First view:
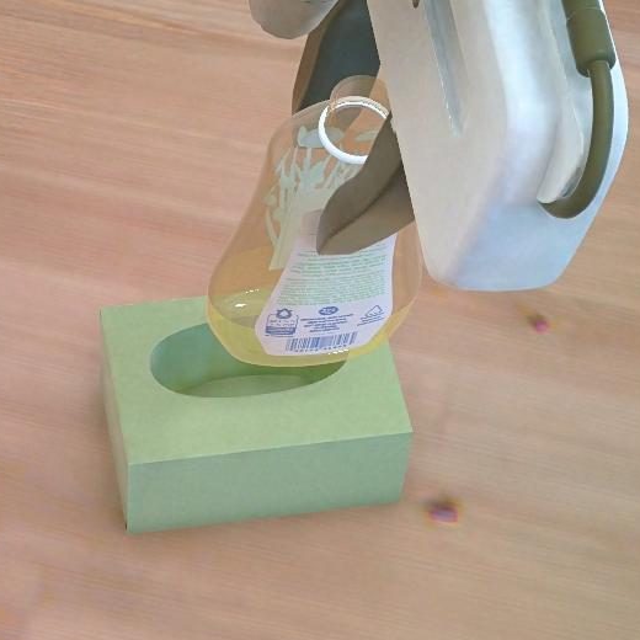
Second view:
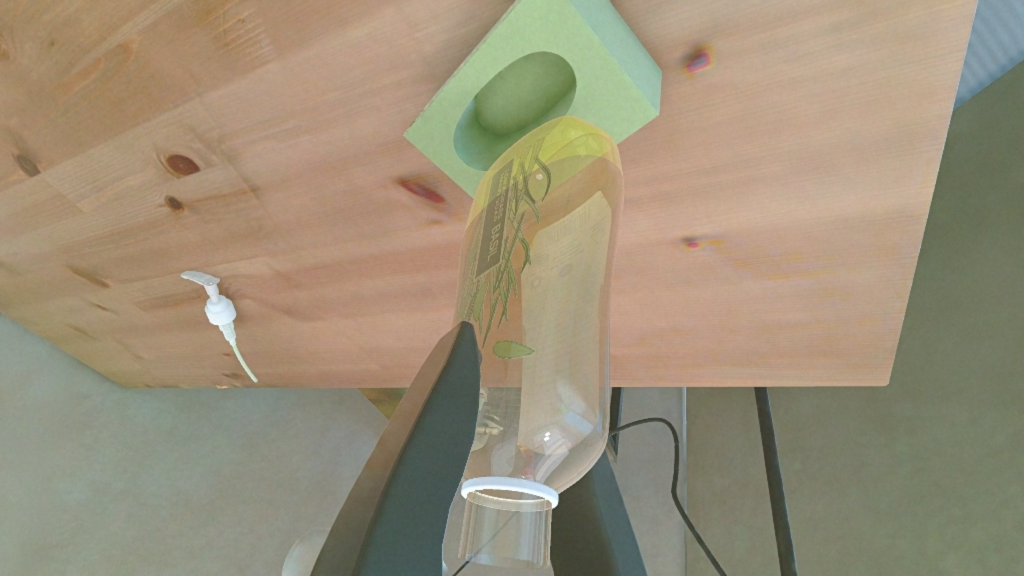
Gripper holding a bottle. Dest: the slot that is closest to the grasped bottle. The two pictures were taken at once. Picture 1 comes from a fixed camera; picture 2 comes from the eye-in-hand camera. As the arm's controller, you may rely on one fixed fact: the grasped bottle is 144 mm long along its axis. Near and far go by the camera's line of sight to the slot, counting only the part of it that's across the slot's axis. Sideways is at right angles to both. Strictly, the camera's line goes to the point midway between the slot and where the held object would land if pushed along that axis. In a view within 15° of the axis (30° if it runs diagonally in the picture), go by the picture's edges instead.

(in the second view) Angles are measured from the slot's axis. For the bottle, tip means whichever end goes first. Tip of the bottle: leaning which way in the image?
Left

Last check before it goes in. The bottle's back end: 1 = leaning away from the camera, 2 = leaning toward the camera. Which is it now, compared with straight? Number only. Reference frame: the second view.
1

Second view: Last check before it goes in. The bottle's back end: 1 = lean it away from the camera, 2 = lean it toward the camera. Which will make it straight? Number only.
2

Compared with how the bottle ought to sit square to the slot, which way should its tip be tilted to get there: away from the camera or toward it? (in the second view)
Away from the camera

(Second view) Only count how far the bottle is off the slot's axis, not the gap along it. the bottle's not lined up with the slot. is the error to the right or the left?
to the right

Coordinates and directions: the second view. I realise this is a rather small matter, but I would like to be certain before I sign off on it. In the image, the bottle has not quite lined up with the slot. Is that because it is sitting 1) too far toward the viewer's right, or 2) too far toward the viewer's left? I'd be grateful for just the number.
1

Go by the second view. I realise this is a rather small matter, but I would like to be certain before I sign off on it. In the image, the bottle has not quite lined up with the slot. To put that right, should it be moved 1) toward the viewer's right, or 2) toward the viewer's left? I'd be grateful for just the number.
2
